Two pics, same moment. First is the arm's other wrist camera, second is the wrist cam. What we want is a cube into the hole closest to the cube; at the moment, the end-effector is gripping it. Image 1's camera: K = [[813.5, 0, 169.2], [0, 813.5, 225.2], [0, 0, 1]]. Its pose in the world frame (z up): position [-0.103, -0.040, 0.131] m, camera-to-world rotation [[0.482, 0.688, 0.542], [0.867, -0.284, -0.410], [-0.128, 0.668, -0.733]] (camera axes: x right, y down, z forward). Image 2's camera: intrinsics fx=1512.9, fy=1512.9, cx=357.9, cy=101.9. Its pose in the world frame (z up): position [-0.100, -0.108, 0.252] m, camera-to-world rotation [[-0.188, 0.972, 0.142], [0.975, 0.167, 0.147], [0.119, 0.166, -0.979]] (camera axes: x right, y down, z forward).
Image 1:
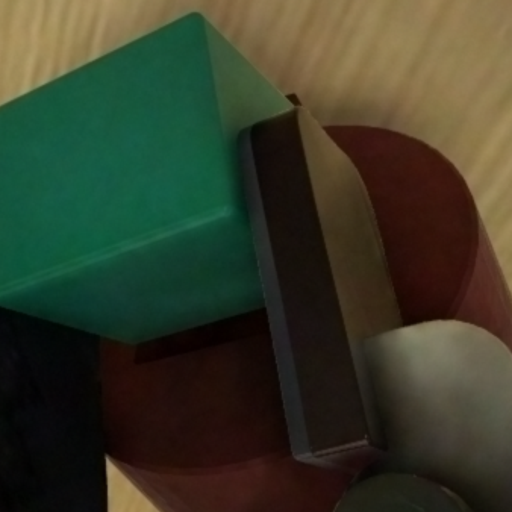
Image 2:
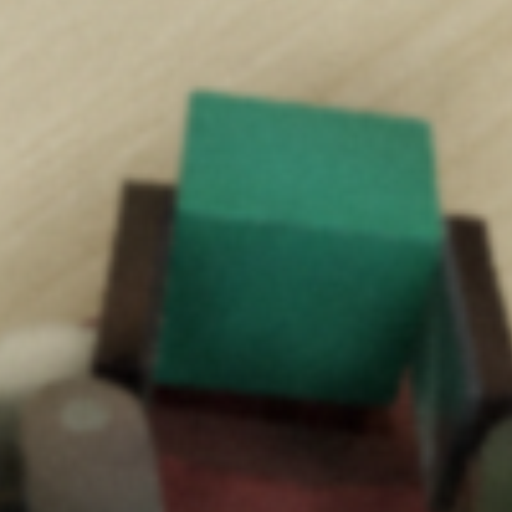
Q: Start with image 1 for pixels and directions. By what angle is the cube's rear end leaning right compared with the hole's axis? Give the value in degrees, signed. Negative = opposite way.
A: -14
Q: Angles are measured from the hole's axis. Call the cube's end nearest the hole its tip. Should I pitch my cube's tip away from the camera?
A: No.
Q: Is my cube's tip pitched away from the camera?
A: Yes.
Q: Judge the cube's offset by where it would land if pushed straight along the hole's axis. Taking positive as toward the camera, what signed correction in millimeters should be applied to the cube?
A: -0.6 mm
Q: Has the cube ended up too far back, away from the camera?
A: No
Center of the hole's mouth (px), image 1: (246, 271)
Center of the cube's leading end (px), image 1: (219, 235)
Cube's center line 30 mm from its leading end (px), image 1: (93, 163)
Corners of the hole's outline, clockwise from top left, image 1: (158, 242), (356, 179), (364, 308), (132, 366)
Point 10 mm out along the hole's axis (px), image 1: (216, 224)
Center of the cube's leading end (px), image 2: (276, 332)
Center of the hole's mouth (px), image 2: (265, 387)
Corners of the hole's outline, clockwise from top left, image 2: (145, 340), (373, 373), (398, 440), (141, 404)
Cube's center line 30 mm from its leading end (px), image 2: (310, 171)
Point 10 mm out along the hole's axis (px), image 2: (278, 321)
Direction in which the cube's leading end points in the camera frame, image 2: [-0.18, 0.79, 0.59]
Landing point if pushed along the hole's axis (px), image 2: (265, 389)
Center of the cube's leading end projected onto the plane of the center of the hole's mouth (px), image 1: (245, 275)
